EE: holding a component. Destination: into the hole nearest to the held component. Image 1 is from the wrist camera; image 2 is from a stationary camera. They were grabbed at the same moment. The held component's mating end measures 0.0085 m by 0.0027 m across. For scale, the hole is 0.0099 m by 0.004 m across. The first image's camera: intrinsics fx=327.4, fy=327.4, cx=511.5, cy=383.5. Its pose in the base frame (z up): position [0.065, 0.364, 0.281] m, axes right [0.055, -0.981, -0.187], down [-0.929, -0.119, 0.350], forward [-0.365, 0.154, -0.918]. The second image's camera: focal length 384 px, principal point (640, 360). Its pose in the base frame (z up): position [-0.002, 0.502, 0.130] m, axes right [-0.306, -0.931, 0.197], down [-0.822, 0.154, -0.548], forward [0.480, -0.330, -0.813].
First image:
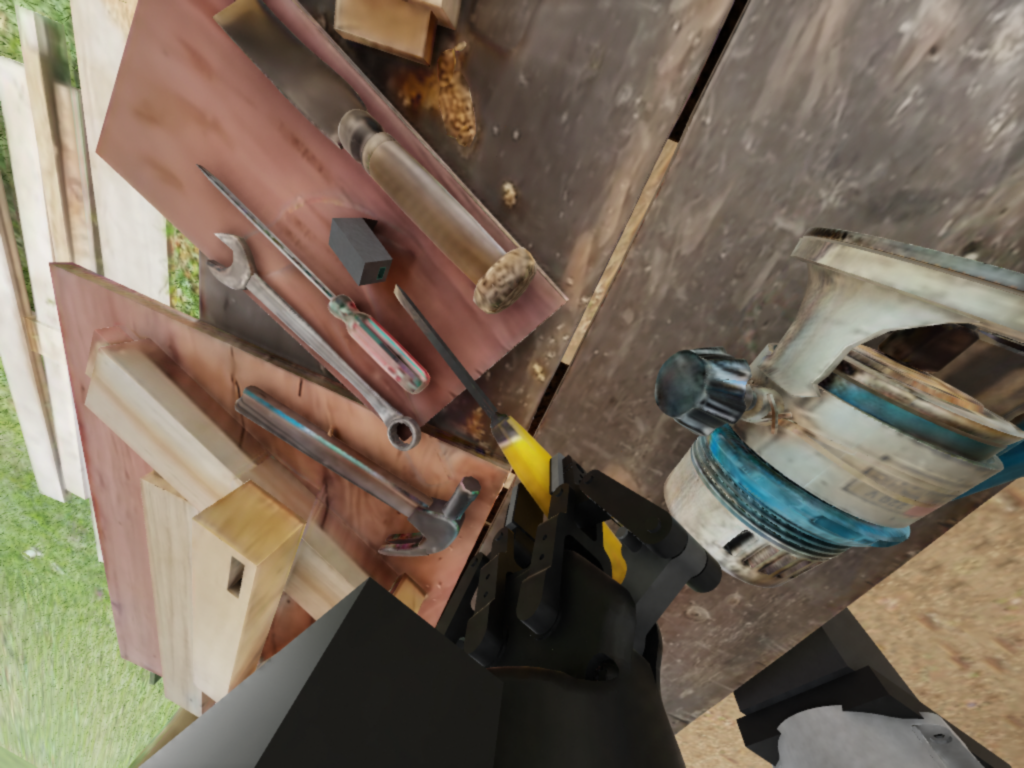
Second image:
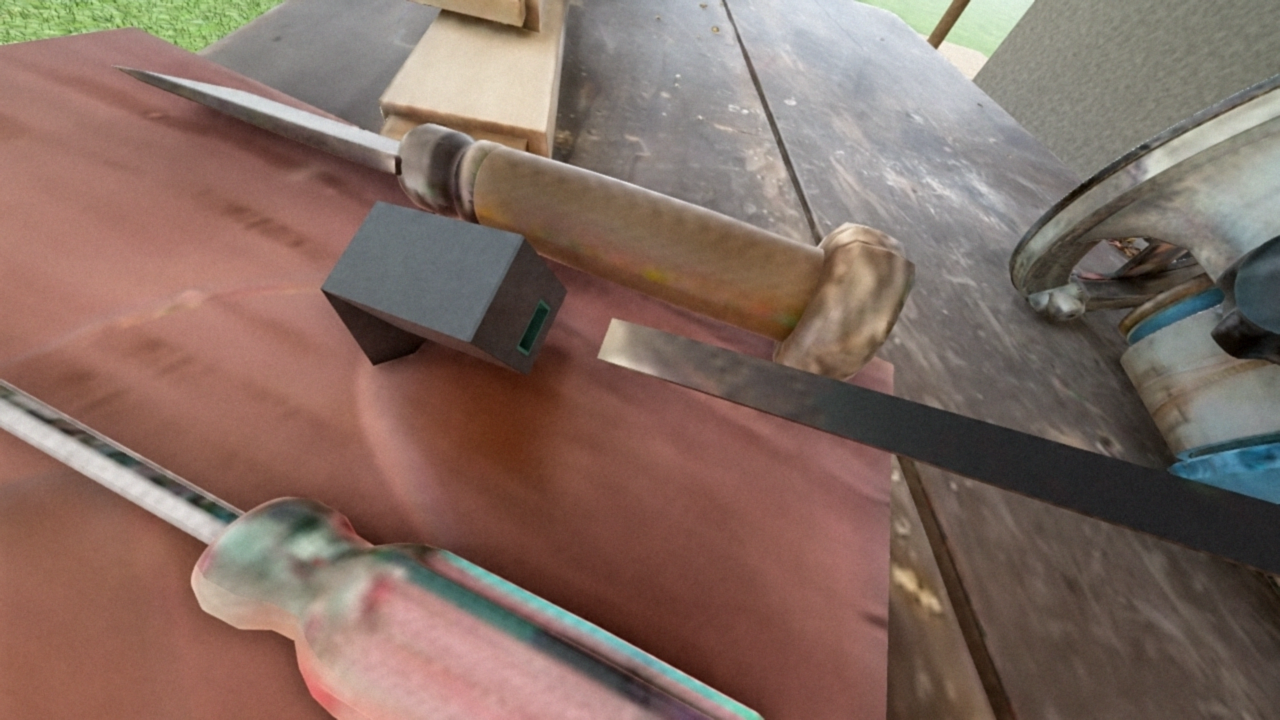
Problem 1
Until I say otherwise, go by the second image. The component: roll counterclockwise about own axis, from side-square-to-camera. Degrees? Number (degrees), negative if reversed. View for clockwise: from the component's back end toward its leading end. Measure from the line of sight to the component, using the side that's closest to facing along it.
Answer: -11

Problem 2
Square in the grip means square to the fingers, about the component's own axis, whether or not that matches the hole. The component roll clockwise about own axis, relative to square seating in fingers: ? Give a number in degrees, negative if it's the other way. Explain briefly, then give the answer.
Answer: Across its leading end, its midline runs from (597, 358) to (612, 318)
Square in the fingers, that would run from (594, 352) to (614, 325)
So it's rolled about 31° counterclockwise
Answer: -31

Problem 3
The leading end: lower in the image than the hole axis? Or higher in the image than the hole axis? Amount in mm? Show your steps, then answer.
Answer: Leading end at (605, 338), hole at (534, 327)
Gap along the axis ≈ 15.6 mm
Pushed straight in, it lands at (539, 317)
Its miss has a component of 11.1 px up in the image
Scale that way ≈ 4.81 px/mm
Offset = 11.1 / 4.81 = 2.3 mm
Answer: Higher, 2.3 mm

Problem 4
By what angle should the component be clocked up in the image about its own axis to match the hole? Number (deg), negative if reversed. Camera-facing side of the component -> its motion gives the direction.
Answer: +4

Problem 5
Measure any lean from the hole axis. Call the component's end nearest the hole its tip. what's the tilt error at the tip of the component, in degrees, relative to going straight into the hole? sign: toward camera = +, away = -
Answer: +2°

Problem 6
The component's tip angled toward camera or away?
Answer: toward

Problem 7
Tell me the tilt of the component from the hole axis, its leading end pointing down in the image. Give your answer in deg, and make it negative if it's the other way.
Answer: +1

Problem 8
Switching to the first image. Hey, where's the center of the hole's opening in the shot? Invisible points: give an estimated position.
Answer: (381, 273)

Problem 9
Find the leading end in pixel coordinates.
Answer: (395, 288)

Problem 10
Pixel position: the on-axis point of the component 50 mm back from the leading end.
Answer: (439, 344)

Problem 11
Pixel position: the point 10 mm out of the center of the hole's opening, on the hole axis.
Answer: (389, 284)

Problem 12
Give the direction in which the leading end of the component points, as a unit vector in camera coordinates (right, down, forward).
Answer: [-0.62, -0.78, 0.10]

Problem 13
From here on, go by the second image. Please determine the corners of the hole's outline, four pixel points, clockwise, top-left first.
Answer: (540, 302), (548, 310), (528, 352), (518, 345)

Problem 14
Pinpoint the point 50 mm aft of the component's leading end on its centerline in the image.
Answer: (883, 422)

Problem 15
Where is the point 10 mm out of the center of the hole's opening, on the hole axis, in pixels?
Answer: (575, 341)

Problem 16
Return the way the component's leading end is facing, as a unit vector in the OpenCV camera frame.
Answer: [-0.92, -0.29, 0.28]

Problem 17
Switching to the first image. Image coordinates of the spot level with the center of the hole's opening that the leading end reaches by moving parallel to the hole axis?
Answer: (382, 270)

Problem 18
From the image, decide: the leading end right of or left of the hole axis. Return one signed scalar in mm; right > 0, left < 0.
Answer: +1.7

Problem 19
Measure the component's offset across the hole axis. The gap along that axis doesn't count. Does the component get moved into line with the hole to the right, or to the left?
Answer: left

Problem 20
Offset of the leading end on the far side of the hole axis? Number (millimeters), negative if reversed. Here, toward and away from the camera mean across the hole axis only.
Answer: -1.8
